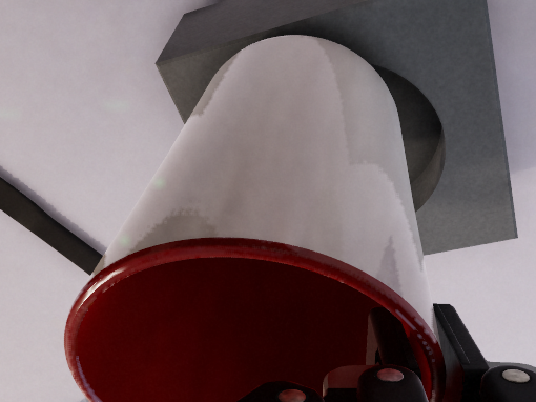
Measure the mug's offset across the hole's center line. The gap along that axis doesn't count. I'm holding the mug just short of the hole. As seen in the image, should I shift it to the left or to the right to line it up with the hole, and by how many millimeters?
To the right, 16.5 mm
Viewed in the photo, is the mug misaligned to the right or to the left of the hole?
Left
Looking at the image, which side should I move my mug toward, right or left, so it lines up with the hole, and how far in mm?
Right, 16.5 mm
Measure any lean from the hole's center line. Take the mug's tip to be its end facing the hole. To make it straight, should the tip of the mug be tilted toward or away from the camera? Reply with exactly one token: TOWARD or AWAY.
AWAY
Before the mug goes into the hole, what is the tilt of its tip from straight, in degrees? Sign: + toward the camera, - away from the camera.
+3°
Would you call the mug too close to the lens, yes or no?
Yes
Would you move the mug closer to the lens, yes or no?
No
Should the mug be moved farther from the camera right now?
Yes
